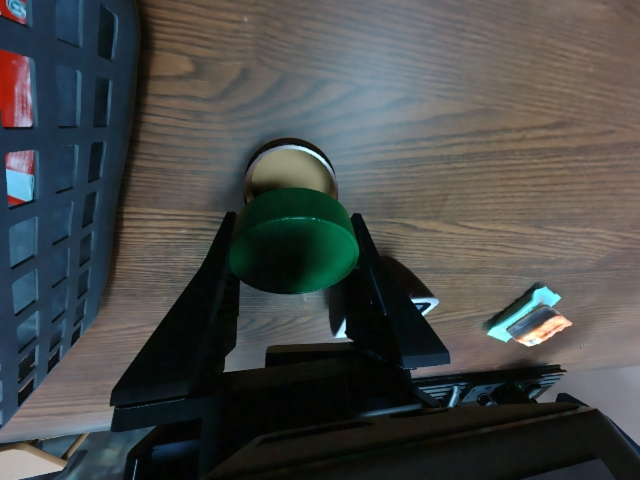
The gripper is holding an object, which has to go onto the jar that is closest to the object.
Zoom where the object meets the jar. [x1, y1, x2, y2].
[140, 90, 380, 330]
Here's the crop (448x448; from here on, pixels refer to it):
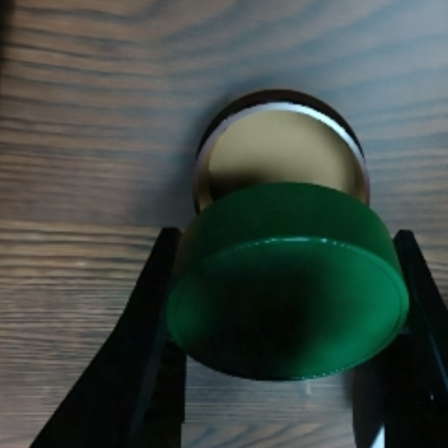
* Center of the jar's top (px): (284, 200)
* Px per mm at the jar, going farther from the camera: 2.9
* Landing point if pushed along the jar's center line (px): (288, 251)
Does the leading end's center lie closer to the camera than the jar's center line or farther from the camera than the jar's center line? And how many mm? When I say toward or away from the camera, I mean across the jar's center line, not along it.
Farther, 18.6 mm
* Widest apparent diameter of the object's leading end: 218 px
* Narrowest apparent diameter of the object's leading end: 151 px
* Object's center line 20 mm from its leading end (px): (293, 325)
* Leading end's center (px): (290, 273)
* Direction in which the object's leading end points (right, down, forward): [-0.12, -0.74, 0.66]
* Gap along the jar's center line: 17.9 mm
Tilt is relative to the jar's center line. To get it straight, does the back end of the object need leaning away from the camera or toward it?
Toward the camera
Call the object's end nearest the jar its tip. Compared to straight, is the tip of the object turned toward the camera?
Yes
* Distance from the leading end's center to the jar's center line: 18.6 mm
